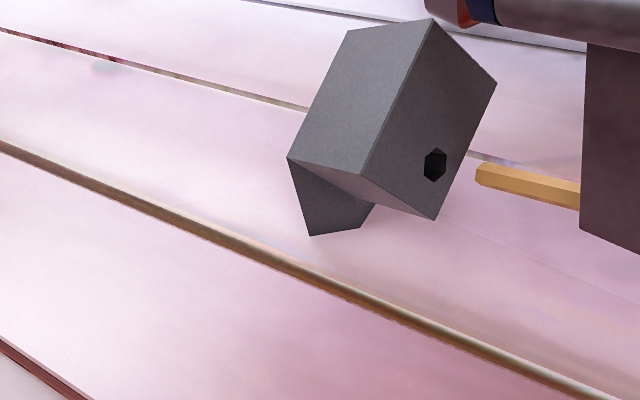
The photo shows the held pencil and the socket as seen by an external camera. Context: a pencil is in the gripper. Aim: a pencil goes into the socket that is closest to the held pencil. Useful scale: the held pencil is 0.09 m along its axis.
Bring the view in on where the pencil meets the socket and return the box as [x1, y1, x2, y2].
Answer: [370, 30, 610, 270]
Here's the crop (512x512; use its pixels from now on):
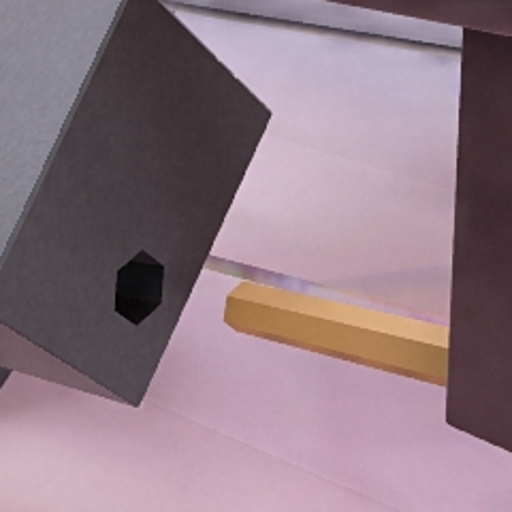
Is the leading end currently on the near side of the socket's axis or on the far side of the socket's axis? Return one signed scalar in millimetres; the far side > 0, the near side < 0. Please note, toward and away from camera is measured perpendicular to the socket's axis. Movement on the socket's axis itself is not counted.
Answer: 6
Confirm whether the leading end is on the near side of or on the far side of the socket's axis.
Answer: far side
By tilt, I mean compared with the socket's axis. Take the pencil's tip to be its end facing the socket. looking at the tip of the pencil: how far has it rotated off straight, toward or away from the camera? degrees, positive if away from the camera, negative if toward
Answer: -3°
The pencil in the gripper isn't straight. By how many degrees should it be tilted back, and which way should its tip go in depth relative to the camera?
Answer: 3°, tip away from the camera
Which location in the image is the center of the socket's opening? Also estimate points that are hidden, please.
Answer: (139, 288)
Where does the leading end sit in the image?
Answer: (239, 306)
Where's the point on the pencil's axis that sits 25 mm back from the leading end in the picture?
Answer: (433, 353)
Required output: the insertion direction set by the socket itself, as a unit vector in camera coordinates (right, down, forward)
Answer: [-0.54, -0.18, 0.82]
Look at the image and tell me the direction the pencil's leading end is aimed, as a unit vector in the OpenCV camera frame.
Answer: [-0.58, -0.24, 0.78]
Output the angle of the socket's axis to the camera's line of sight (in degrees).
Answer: 46°
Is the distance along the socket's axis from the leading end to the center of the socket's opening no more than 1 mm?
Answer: no
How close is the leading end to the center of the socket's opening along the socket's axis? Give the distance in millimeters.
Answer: 11 mm
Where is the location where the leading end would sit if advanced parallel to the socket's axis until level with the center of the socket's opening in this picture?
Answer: (170, 294)
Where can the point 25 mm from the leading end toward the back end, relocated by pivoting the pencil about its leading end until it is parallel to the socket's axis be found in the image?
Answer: (429, 340)
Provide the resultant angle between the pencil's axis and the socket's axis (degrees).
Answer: 4°
